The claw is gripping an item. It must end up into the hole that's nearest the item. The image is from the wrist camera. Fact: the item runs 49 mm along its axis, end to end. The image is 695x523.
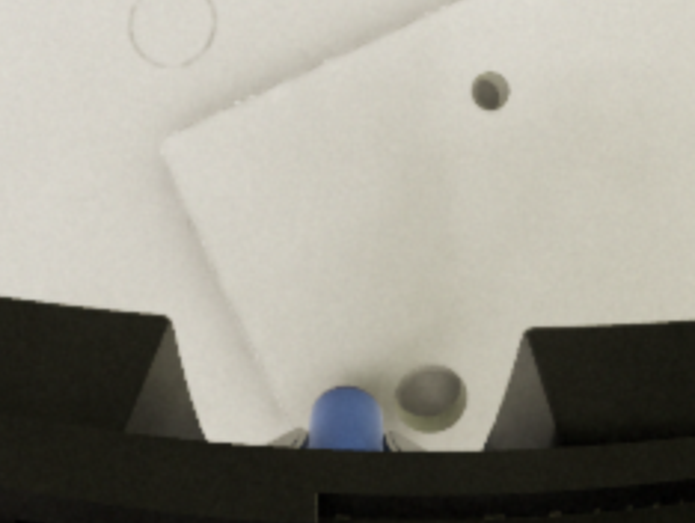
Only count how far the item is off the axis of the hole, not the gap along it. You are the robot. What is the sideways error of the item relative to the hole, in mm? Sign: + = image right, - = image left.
-19.5 mm

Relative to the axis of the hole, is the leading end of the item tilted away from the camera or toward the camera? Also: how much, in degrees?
Toward, 6.9°

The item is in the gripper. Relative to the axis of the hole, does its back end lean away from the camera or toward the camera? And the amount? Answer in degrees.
Away, 6.9°

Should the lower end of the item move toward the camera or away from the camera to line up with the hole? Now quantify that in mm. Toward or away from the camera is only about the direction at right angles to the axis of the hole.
Toward, 0.2 mm

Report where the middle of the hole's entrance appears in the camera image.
[431, 399]

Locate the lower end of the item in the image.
[346, 417]

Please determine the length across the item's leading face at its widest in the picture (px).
72 px

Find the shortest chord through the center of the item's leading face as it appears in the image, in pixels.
64 px

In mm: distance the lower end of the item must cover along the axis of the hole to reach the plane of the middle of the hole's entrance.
Hard to tell at this size: roughly 0 to 18 mm. A closer look would help.

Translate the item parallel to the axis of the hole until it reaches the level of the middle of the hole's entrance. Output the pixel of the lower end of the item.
[347, 409]

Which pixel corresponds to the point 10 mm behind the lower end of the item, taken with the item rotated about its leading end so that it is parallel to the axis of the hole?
[345, 430]
